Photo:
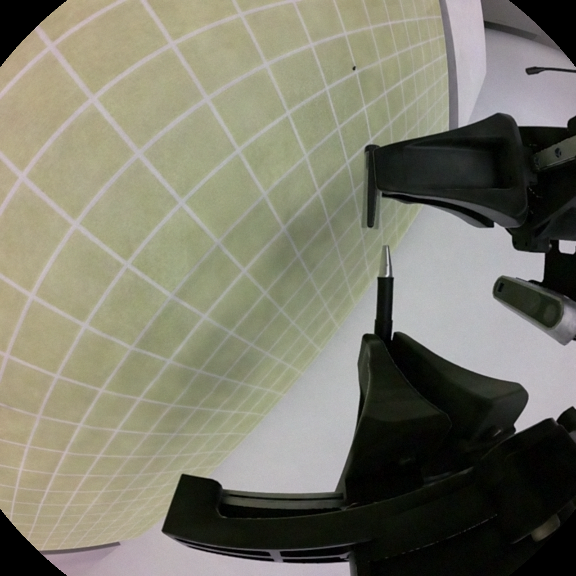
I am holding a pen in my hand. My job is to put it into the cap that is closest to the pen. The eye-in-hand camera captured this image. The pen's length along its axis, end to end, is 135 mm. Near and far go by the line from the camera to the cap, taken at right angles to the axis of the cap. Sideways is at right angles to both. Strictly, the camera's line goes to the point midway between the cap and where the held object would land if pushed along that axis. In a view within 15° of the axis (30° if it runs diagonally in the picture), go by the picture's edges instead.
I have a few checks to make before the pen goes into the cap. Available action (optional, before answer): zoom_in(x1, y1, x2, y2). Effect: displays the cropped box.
zoom_in(330, 220, 430, 320)
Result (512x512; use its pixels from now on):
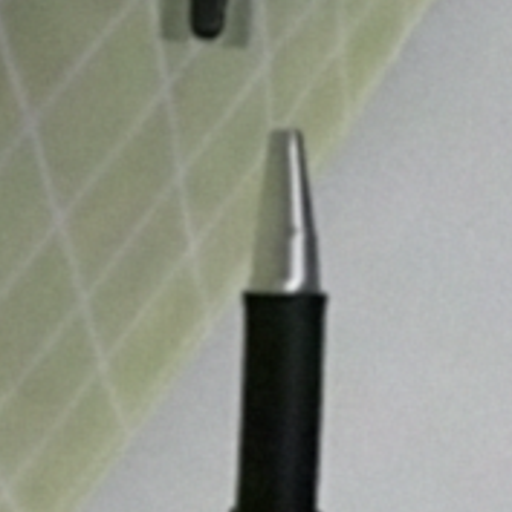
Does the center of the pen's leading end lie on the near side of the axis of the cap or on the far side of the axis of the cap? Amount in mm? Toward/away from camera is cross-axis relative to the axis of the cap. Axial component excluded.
Unclear from this view: somewhere between 16 mm to the near side and 8 mm to the far side. I'd look again from closer, or from another side.
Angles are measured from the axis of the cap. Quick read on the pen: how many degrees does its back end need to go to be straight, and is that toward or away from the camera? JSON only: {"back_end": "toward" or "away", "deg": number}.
{"back_end": "away", "deg": 6}
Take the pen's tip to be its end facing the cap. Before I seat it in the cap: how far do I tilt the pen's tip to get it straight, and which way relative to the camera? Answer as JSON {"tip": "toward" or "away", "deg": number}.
{"tip": "toward", "deg": 6}
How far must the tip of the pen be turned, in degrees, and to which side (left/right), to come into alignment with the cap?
6 degrees, right
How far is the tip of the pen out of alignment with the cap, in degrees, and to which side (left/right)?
6 degrees, left
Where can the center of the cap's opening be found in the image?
(204,44)
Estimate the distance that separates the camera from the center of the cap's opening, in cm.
12.9 cm
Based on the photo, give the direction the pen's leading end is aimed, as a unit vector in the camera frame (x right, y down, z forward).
[0.00, -1.00, -0.09]
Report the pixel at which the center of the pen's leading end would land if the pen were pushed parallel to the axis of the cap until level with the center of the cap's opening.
(292,52)
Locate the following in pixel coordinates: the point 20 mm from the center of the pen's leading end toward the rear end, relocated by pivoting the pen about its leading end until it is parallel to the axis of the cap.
(262,334)
